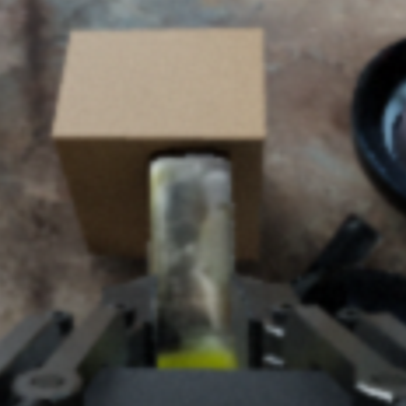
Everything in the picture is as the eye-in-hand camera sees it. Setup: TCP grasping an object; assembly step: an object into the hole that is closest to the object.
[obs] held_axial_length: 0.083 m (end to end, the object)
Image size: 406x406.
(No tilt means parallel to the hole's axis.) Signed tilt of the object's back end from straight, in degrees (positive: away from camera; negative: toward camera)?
+5°
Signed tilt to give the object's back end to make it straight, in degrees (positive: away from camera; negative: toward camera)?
-5°
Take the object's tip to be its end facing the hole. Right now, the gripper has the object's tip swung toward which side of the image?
Left
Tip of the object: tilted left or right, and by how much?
Left by 5°
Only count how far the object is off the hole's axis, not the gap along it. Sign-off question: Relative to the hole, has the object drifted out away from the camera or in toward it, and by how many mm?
In toward the camera, 4.2 mm
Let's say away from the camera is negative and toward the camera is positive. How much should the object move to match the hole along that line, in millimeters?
-4.2 mm
